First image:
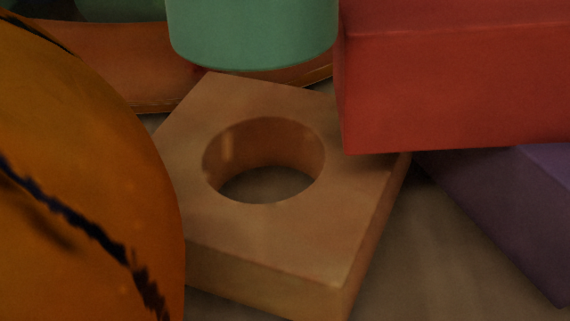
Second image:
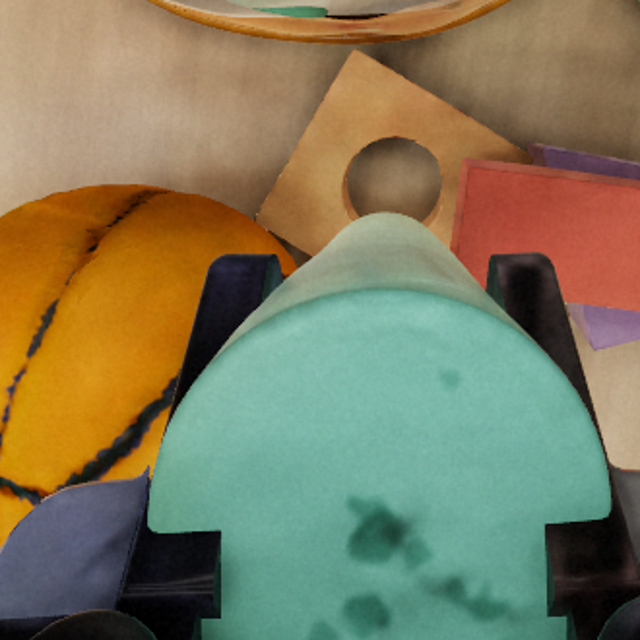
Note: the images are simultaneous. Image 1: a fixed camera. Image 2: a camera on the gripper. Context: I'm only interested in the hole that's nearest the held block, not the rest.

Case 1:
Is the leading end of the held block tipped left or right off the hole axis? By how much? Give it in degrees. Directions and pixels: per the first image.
left, 2°
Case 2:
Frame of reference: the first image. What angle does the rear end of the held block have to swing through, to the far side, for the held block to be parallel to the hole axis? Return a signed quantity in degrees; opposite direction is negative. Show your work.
If it were straight, the held block would be seen about 60° from end-on
It's seen about 67° from end-on
Its rear end leans 67 - 60 = 7° to the far side, so its leading end points to the near side
=> -7
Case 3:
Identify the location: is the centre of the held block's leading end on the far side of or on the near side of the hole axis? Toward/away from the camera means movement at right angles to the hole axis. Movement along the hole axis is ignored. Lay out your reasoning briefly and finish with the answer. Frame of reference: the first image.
Leading end at [254, 36], hole at [264, 157]
Gap along the axis ≈ 52.0 mm
Pushed straight in, it lands at [270, 201]
Its miss has a component of 44.2 px to the near side
Scale that way ≈ 2.34 px/mm
Offset = 44.2 / 2.34 = 18.9 mm
=> near side
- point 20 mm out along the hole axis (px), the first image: [259, 103]
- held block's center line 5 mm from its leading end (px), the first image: [253, 15]
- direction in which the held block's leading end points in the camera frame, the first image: [0.03, 0.82, 0.56]
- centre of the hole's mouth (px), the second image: [393, 190]
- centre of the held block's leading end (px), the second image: [386, 274]
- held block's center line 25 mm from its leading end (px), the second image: [385, 286]
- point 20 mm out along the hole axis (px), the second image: [392, 197]
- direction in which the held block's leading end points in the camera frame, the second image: [-0.04, -0.01, 1.00]
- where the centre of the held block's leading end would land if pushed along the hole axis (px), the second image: [392, 241]
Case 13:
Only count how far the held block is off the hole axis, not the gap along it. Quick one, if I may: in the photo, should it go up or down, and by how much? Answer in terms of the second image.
Up, 18.9 mm
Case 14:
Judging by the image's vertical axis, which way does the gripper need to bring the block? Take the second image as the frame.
Up
